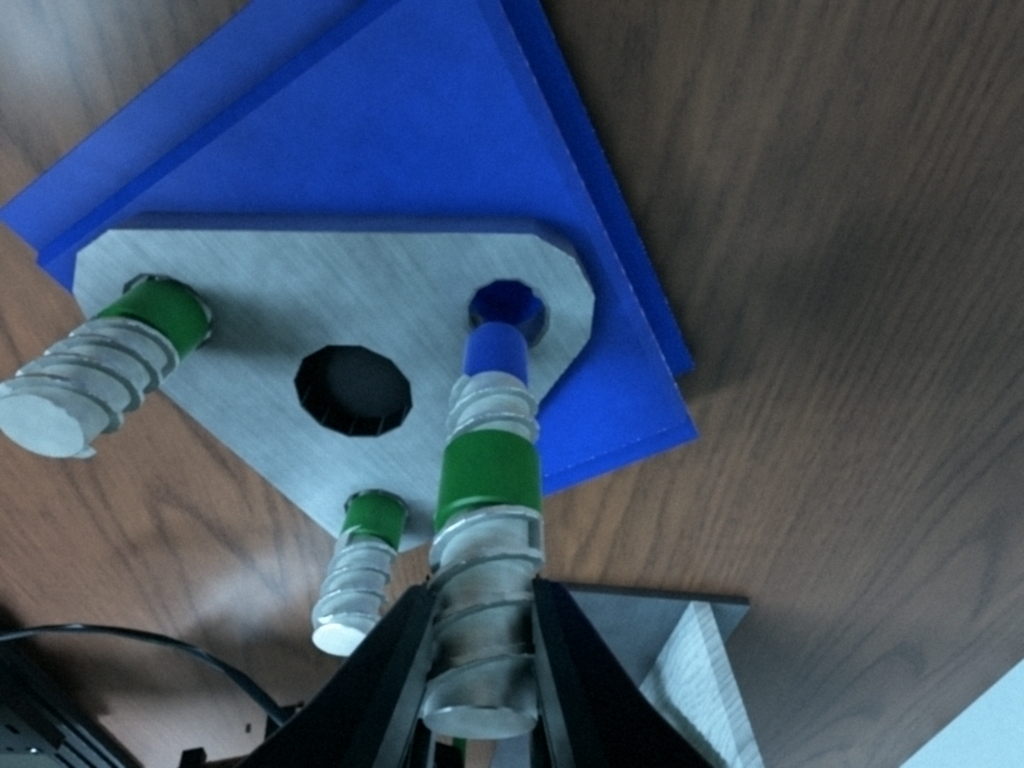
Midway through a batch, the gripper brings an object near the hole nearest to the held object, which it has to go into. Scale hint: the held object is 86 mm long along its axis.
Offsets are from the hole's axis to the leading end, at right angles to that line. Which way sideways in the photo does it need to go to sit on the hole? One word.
right
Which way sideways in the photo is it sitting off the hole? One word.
left
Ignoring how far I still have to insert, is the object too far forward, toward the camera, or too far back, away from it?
It's too far back.
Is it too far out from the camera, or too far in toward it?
Too far out from the camera, 3 mm.
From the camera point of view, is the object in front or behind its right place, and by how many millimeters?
Behind, 3 mm
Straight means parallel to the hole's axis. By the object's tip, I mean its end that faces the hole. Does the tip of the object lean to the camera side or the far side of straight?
It leans to the camera side, by 8°.
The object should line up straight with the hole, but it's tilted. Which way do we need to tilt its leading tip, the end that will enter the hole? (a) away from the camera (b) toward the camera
a
